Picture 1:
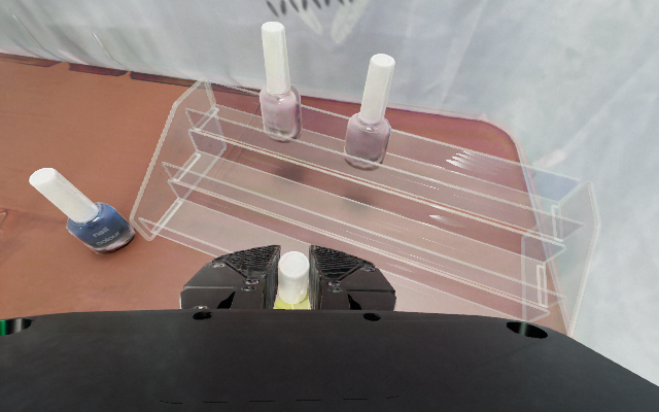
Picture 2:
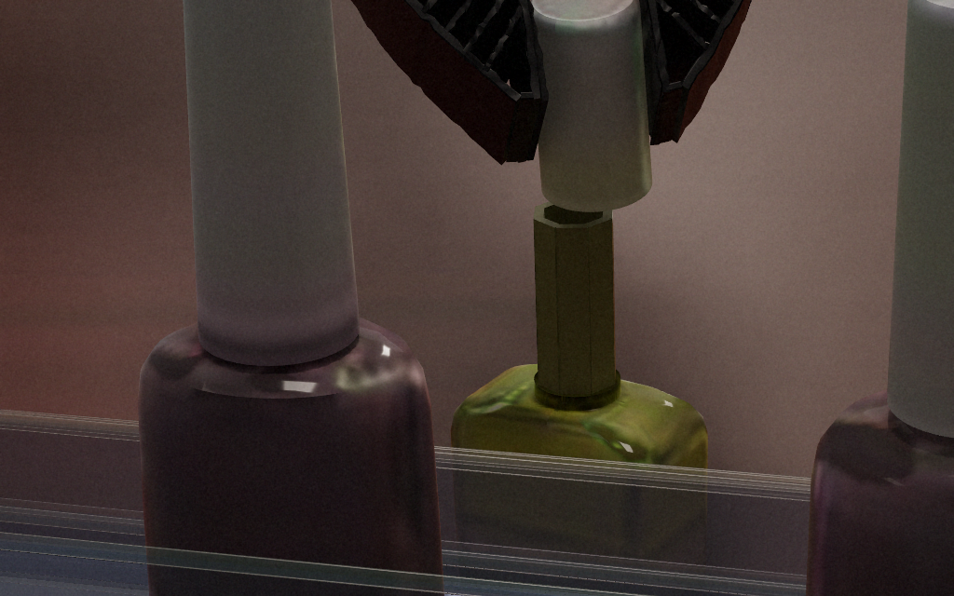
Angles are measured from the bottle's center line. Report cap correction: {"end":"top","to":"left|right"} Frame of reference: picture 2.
{"end":"top","to":"right"}

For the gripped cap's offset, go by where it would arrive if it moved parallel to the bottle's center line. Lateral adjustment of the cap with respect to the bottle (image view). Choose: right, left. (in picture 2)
Left

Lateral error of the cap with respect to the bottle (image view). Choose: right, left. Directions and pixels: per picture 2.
Right

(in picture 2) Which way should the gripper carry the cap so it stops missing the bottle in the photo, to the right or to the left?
It should carry it to the left.

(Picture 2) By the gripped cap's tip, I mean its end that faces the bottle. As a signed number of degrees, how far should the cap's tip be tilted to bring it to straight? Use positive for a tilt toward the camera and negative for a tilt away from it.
+7°

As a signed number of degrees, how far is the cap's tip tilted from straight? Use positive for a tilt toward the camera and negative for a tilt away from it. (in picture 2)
-7°
